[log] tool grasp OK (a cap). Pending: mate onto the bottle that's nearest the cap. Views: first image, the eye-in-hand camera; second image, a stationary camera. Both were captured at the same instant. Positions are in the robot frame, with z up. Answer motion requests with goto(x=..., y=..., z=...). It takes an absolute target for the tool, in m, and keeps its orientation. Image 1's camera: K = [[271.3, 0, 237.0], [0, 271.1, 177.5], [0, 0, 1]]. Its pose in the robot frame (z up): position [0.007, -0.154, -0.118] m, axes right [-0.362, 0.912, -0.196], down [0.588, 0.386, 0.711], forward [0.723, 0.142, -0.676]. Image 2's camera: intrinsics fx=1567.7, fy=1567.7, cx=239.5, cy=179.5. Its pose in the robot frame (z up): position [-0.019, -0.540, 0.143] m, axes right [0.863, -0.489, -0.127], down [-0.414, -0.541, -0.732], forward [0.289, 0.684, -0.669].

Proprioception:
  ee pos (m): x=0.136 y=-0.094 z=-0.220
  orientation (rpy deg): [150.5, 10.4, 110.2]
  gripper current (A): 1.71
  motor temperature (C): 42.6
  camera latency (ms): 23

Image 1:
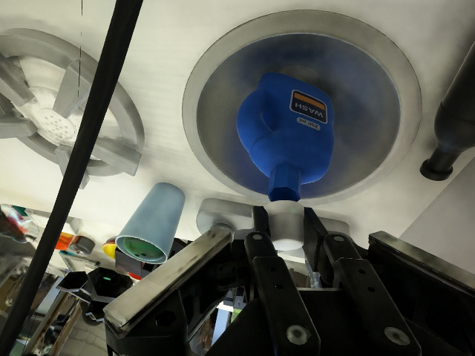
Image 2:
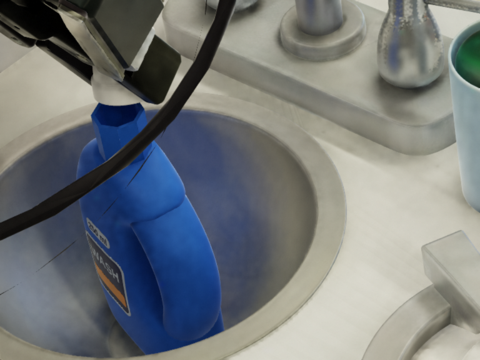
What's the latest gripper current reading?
1.71 A
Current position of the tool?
x=0.136 y=-0.094 z=-0.220
